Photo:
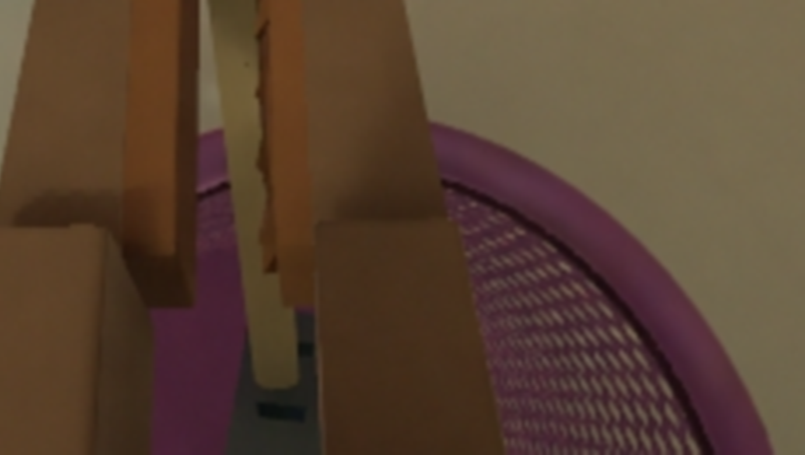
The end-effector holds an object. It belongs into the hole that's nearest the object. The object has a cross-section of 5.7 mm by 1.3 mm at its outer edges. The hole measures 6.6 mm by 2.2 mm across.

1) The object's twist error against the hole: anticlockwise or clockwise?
The twist error is anticlockwise.
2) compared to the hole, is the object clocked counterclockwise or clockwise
counterclockwise
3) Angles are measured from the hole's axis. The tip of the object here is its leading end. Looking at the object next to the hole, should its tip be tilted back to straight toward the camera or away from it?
Its tip should be tilted back toward the camera.
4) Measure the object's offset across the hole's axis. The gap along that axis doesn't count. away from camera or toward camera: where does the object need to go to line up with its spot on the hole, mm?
toward camera, 2.9 mm
